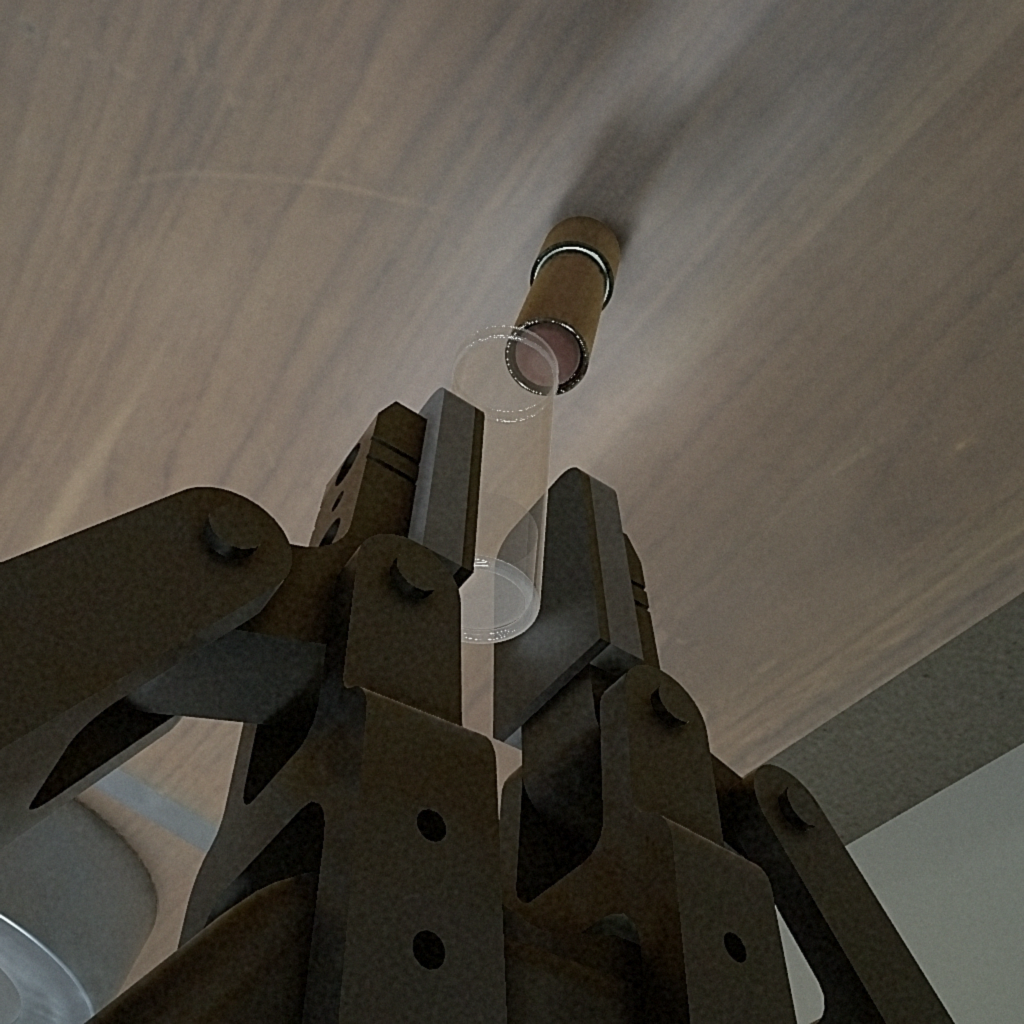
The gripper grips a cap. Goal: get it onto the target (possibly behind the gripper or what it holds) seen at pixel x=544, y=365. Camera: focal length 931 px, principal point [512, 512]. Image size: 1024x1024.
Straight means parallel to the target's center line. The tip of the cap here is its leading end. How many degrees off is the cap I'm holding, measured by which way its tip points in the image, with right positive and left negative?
-8°
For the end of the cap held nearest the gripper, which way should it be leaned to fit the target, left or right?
left
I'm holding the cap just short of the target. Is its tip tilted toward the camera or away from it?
Toward the camera.
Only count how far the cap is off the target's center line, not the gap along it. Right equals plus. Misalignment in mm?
-5.9 mm
